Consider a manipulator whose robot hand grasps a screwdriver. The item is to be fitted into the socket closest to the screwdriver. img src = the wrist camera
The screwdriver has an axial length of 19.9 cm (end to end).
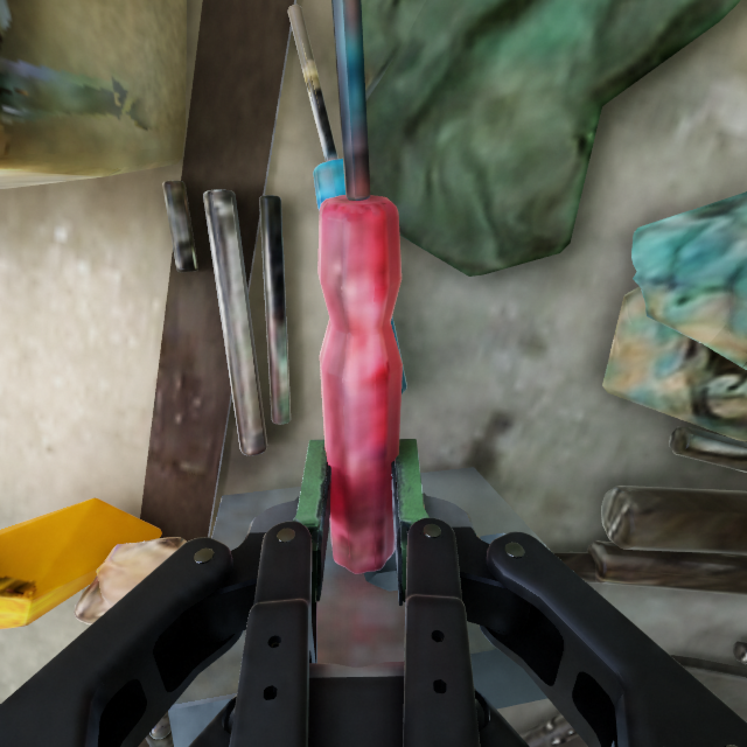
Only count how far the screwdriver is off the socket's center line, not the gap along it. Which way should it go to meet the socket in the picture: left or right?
Right

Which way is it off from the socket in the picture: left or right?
Left

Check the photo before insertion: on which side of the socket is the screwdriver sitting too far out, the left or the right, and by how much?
The left, 11.8 mm

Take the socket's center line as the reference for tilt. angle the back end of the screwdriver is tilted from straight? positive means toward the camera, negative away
+17°

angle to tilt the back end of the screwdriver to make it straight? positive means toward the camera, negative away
-17°

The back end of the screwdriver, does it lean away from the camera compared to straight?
No
